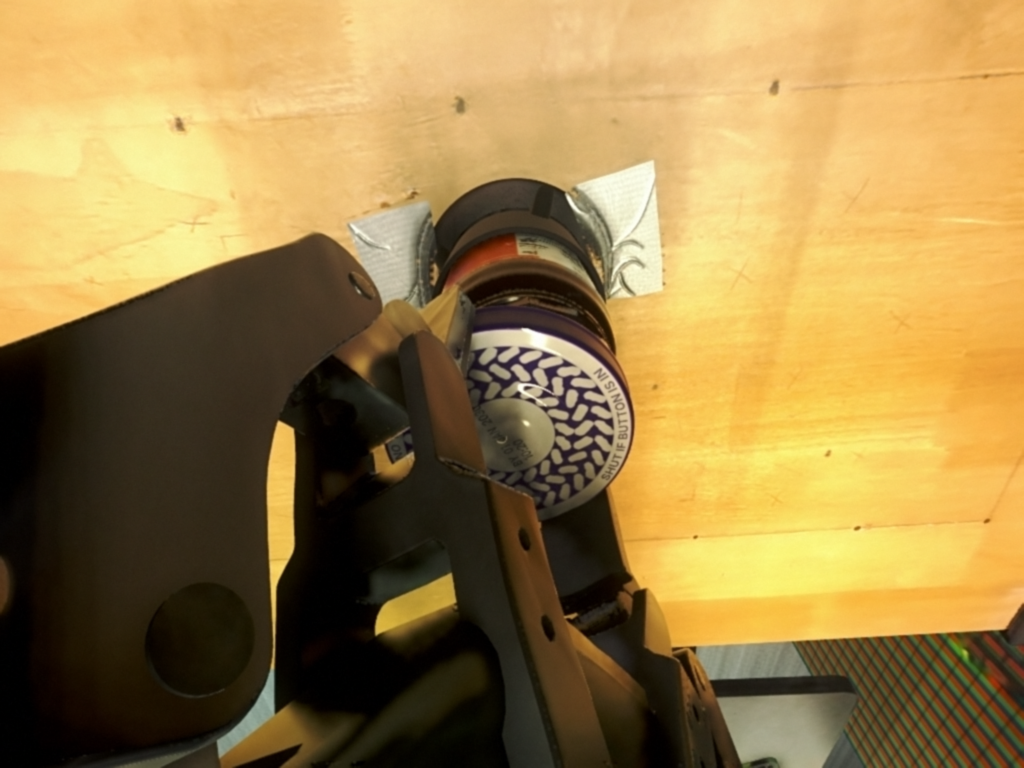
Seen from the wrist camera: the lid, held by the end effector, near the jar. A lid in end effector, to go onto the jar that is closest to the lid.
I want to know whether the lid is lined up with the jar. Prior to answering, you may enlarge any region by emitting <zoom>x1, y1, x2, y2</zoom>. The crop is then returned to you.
<zoom>280, 170, 710, 600</zoom>
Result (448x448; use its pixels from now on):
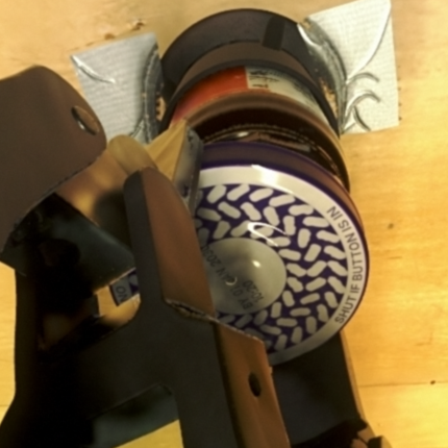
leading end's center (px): (237, 258)
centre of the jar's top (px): (256, 229)
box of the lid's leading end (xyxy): [110, 140, 364, 347]
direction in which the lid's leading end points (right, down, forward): [0.00, -0.53, 0.85]
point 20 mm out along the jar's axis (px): (259, 265)
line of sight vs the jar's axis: 29 degrees
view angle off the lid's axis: 36 degrees
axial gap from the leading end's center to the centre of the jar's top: 26.1 mm
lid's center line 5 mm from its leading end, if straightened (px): (238, 268)
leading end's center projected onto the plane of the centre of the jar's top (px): (236, 212)
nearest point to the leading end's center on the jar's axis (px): (261, 277)
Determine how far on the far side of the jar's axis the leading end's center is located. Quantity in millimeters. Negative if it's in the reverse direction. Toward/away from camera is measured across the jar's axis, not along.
-6.6
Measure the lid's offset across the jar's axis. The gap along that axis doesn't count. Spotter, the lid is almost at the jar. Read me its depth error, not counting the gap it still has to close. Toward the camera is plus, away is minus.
+6.6 mm
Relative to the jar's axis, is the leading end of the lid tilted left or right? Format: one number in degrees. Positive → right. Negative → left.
1
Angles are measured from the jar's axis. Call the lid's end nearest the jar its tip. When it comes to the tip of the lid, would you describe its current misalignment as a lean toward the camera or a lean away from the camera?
Toward
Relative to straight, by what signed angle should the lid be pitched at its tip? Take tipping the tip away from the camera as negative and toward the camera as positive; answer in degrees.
-4°
